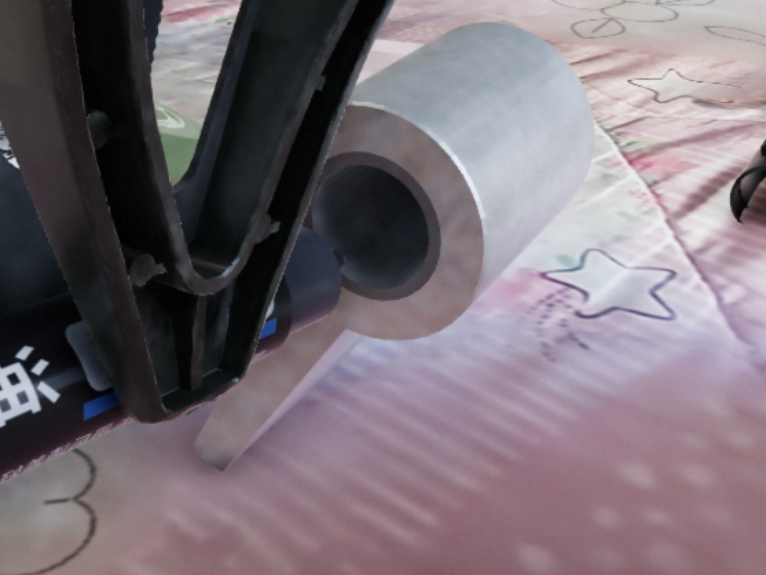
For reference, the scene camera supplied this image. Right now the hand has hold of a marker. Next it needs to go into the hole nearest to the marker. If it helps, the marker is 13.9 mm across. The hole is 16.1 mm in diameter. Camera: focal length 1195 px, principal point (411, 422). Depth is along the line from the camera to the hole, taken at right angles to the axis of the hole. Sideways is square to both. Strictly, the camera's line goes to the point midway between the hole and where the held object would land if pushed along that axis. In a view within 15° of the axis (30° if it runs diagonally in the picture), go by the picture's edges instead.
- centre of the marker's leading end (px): (339, 258)
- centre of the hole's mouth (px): (369, 228)
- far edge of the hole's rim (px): (328, 260)
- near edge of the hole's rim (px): (412, 193)
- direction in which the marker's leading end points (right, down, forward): [0.54, -0.35, 0.76]
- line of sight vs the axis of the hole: 35.7°
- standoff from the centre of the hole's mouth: 2.6 mm
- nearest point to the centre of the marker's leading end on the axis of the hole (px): (359, 236)
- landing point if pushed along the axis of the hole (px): (349, 250)

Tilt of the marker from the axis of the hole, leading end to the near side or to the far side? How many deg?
near side, 1.0°

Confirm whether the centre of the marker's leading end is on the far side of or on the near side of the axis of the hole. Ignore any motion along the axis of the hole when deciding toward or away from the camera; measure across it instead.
far side

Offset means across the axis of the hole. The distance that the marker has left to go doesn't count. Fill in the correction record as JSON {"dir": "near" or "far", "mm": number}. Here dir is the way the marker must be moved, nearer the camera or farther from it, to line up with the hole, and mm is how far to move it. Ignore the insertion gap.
{"dir": "near", "mm": 4.4}

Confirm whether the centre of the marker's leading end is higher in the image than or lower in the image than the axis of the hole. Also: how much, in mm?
lower, 0.6 mm
